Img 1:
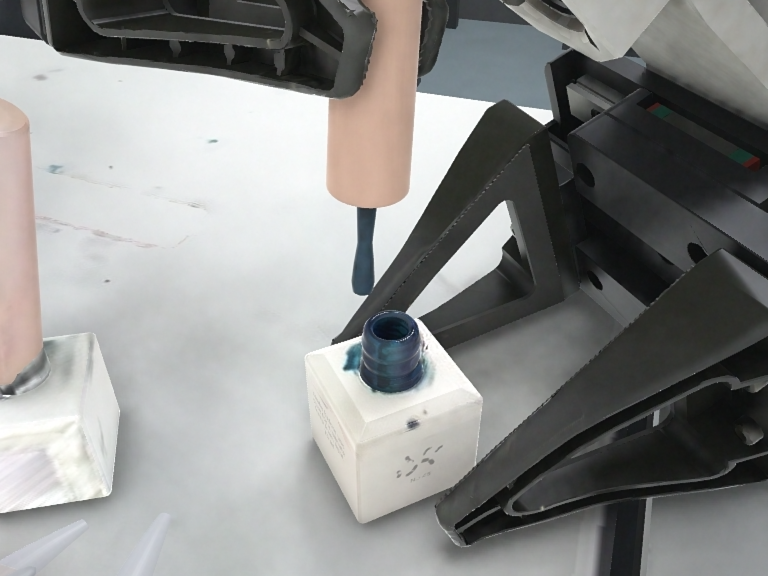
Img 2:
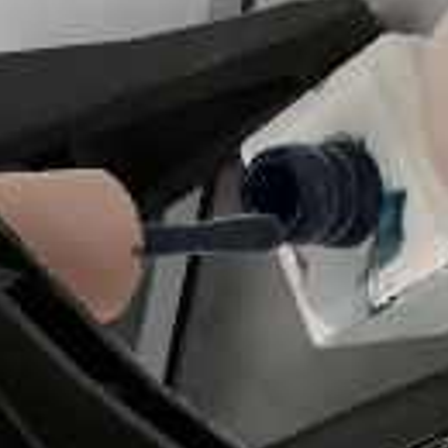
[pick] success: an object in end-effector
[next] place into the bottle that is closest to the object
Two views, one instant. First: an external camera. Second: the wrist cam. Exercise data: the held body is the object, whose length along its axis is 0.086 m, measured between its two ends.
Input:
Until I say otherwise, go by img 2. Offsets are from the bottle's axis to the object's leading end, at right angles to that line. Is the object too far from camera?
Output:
No
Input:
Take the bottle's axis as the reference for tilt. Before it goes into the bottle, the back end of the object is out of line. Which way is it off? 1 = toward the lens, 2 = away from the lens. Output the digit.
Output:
2
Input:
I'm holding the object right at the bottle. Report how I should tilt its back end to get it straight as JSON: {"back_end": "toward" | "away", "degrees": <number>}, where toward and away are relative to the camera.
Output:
{"back_end": "toward", "degrees": 4}
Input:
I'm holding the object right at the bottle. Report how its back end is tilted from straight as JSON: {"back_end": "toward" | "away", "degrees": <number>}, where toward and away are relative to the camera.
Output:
{"back_end": "away", "degrees": 4}
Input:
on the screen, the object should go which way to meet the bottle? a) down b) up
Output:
b
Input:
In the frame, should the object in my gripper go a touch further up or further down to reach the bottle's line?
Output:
up
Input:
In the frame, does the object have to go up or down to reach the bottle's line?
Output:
It has to go up in the frame.
